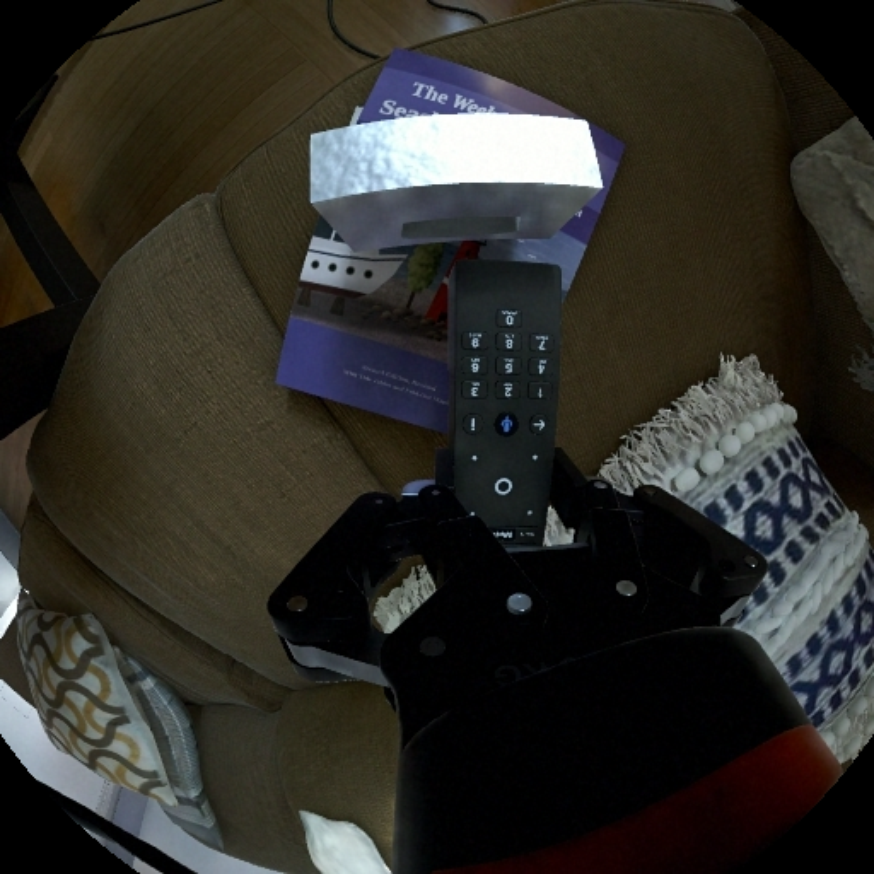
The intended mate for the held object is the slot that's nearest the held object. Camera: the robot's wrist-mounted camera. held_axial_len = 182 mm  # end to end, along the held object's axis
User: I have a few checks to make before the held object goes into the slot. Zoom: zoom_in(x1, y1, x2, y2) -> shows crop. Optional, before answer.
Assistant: zoom_in(210, 110, 750, 650)
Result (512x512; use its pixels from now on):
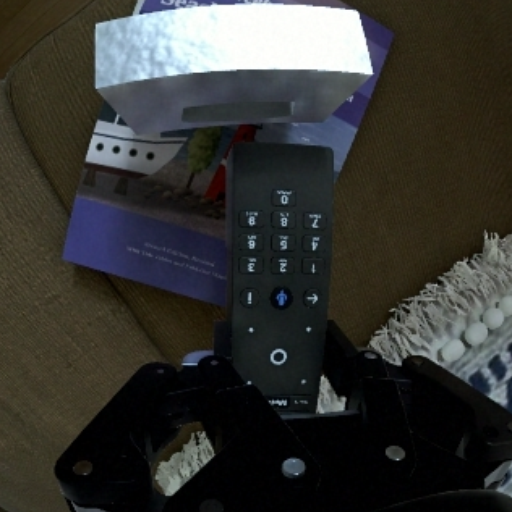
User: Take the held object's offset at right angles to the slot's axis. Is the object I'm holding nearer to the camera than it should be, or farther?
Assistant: It's farther than it should be.
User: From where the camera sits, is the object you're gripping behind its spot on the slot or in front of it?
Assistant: Behind
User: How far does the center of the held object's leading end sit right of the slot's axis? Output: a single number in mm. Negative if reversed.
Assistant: +16.4
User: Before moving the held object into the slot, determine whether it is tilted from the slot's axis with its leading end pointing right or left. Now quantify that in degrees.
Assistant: Right, 5°
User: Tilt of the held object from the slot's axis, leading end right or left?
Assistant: Right
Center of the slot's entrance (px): (238, 112)
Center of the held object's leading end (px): (279, 146)
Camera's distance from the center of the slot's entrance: 15.4 cm
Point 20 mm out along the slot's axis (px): (242, 156)
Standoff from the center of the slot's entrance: 14.6 mm
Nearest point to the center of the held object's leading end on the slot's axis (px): (241, 143)
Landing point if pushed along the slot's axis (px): (276, 116)
